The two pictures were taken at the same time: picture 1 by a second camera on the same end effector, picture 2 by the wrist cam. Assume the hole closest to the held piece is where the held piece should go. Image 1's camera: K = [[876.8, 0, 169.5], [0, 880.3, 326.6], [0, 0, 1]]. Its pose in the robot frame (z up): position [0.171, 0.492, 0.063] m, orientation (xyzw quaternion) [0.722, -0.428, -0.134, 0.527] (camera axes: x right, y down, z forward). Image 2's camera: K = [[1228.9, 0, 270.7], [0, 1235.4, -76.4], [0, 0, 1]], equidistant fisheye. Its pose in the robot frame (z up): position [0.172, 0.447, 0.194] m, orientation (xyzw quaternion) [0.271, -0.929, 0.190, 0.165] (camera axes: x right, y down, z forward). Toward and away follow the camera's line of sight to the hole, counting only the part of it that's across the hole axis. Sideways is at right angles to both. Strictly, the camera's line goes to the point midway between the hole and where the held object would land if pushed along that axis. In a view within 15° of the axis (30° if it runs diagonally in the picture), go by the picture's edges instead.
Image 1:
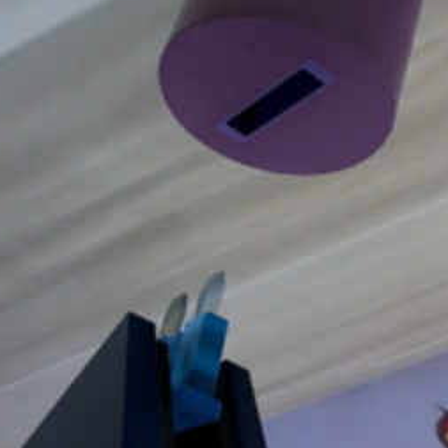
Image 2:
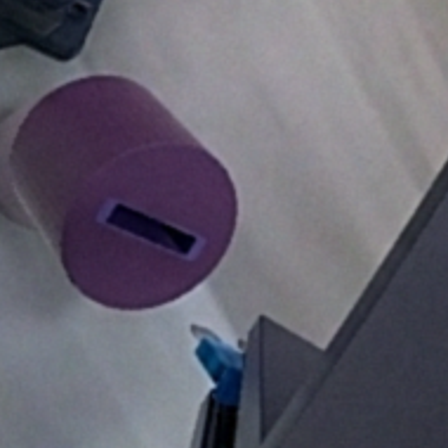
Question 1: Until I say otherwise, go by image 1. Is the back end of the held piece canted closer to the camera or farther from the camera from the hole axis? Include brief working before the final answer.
Leading end at (197, 286)
10 mm back along its center line: (177, 357)
If it were straight, that would be at (174, 358)
The difference has a component of 1.1 px closer to the camera
At about 2.79 px/mm, that's 1.1 / 2.79 = 0.4 mm
Its back end leans asin(0.4 / 10) = 2° that way, so its leading end points farther from the camera
Answer: Closer
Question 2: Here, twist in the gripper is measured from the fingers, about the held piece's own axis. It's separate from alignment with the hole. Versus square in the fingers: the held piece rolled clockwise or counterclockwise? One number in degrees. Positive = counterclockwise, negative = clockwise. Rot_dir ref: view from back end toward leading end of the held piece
2
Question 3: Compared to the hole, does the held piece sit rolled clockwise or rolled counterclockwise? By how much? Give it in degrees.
3° counterclockwise
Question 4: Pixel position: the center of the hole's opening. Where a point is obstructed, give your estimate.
(272, 104)
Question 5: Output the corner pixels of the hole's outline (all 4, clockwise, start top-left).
(224, 123), (302, 67), (325, 84), (246, 137)
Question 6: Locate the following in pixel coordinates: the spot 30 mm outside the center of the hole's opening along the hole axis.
(215, 293)
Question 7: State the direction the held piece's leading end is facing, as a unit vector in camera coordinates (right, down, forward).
[0.25, -0.88, 0.41]
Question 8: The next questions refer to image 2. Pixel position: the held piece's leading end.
(223, 335)
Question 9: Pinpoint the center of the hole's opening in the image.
(152, 230)
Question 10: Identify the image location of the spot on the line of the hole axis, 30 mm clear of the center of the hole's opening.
(227, 322)
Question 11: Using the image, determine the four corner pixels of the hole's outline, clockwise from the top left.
(117, 202), (197, 237), (185, 256), (105, 222)
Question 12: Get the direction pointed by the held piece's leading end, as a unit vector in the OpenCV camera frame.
[-0.43, -0.24, 0.87]
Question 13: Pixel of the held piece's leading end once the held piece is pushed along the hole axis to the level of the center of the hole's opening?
(148, 242)
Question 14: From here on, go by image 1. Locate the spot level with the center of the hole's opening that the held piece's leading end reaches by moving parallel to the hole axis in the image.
(255, 98)
